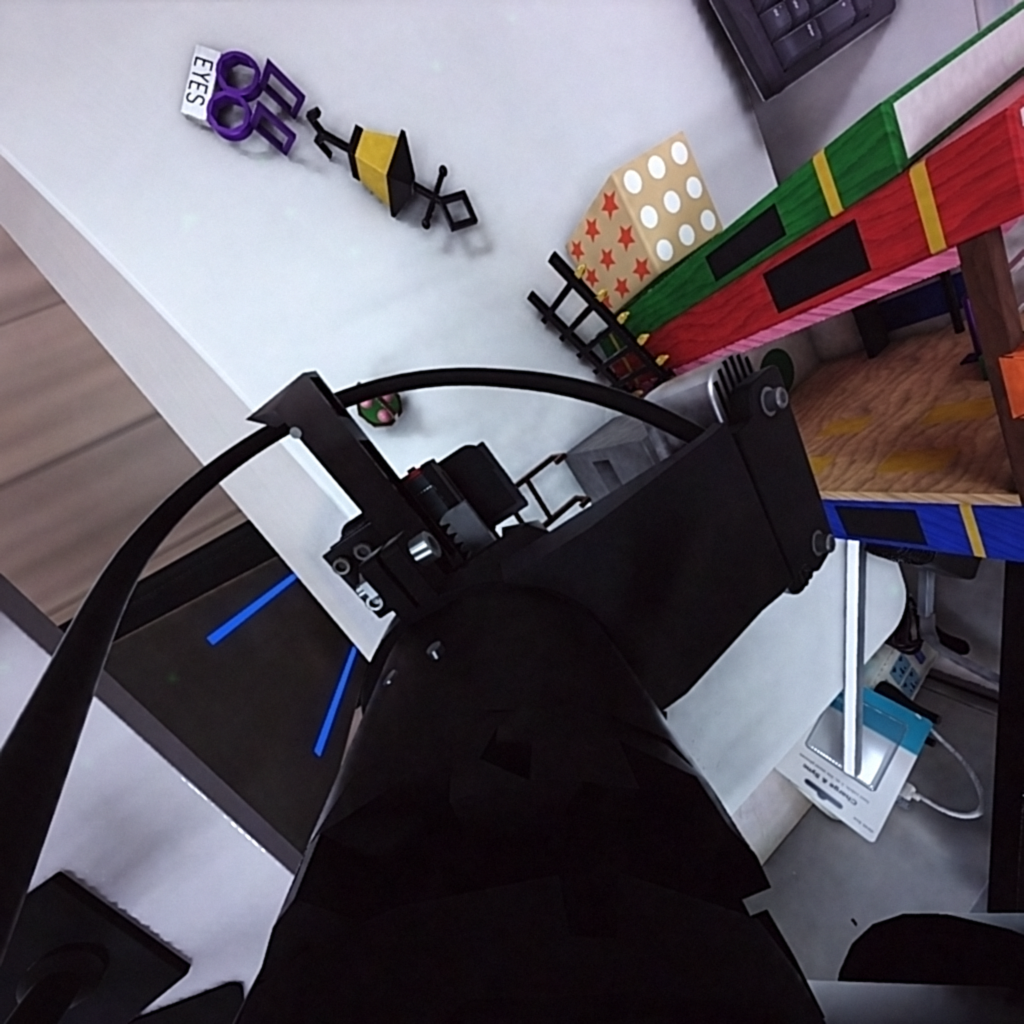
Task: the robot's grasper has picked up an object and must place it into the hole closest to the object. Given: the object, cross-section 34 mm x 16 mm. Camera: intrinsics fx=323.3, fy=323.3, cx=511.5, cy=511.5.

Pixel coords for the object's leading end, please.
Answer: (571, 476)

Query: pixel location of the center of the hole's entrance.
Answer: (614, 485)

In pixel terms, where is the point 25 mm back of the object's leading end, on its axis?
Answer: (541, 501)

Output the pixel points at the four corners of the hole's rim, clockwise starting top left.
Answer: (591, 461), (608, 459), (637, 509), (619, 507)

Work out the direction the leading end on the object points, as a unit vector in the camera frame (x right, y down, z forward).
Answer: [0.75, -0.61, 0.26]

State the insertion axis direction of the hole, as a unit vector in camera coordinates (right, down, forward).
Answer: [0.78, -0.59, 0.19]

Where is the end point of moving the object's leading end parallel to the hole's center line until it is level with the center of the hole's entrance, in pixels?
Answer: (595, 458)

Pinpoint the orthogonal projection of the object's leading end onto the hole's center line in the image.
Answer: (590, 504)

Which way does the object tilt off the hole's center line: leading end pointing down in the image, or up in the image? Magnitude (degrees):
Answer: 2° up

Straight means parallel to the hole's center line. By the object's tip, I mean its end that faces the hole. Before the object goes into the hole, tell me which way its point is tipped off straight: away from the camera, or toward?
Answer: Away

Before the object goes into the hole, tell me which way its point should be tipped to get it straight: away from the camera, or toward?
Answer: Toward

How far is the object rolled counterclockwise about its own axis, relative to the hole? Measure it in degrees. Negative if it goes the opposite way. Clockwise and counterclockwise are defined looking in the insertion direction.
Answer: -5

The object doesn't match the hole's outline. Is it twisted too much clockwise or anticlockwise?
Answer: clockwise

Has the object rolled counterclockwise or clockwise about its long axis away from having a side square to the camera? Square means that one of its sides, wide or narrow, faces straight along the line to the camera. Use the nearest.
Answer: clockwise

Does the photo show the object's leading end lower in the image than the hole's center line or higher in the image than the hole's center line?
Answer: higher

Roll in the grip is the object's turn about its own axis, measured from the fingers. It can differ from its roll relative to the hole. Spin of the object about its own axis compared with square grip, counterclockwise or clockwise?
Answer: clockwise
